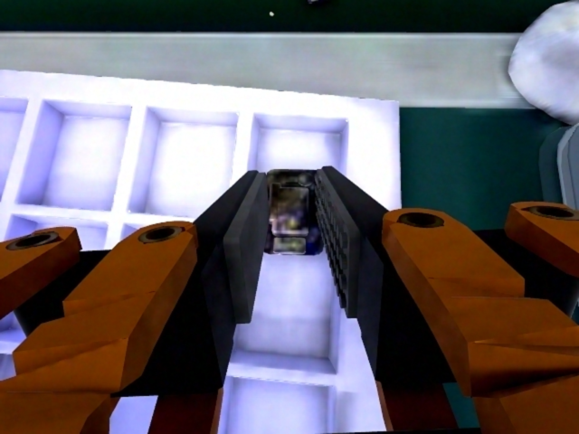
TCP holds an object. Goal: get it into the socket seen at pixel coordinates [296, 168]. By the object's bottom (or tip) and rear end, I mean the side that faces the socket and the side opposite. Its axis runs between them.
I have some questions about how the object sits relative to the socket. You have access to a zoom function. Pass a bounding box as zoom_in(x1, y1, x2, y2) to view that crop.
zoom_in(100, 50, 430, 380)
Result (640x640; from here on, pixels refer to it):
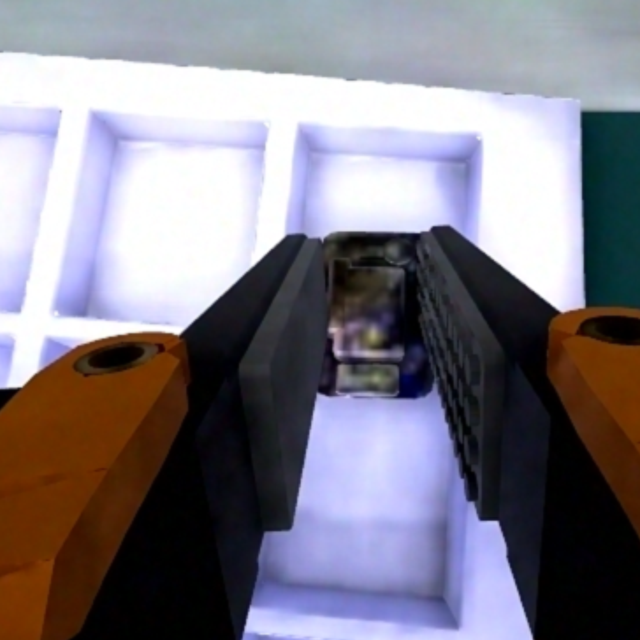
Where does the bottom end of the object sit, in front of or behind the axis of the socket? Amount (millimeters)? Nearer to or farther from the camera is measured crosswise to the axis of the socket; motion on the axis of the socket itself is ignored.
in front, 21.8 mm
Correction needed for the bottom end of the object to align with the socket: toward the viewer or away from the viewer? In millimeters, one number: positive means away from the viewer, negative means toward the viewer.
+21.8
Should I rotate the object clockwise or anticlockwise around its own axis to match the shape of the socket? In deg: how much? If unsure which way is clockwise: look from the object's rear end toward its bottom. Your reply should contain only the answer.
clockwise, 3 deg
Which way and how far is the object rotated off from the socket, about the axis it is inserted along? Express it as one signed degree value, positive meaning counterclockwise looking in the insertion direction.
+3°
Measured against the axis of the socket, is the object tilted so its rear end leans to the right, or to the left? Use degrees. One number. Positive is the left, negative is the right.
0
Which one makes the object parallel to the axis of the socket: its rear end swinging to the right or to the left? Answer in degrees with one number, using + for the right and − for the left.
0
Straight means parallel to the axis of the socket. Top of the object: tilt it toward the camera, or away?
Toward
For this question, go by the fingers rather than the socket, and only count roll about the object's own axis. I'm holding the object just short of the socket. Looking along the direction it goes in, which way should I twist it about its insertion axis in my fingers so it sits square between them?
Counterclockwise
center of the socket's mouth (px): (381, 229)
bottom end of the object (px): (375, 312)
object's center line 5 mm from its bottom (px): (374, 304)
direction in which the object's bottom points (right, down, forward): [0.03, 0.33, 0.94]
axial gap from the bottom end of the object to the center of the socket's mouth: 5.4 mm
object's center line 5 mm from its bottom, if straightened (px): (374, 307)
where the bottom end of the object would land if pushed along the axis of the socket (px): (375, 316)
